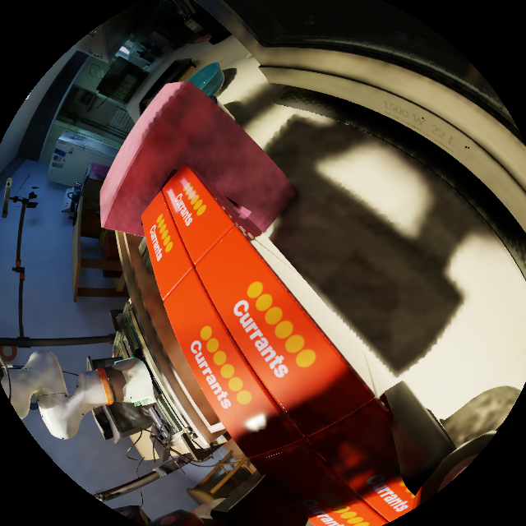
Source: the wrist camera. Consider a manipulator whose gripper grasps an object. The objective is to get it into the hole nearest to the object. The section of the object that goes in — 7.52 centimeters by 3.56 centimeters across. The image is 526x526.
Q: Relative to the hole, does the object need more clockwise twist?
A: No.

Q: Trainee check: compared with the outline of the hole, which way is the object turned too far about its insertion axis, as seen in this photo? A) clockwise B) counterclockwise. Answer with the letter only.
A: A

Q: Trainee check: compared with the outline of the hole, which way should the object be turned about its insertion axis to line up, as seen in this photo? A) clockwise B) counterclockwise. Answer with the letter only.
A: B

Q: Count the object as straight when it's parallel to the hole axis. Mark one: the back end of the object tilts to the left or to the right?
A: left

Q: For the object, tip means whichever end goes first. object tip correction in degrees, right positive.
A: -4

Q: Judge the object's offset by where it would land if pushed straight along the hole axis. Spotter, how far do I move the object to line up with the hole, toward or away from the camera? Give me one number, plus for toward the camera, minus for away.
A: -5.3 mm

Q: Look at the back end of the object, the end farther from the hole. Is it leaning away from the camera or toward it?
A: Toward it

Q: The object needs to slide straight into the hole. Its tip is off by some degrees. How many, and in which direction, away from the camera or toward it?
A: 4 degrees, away from the camera.
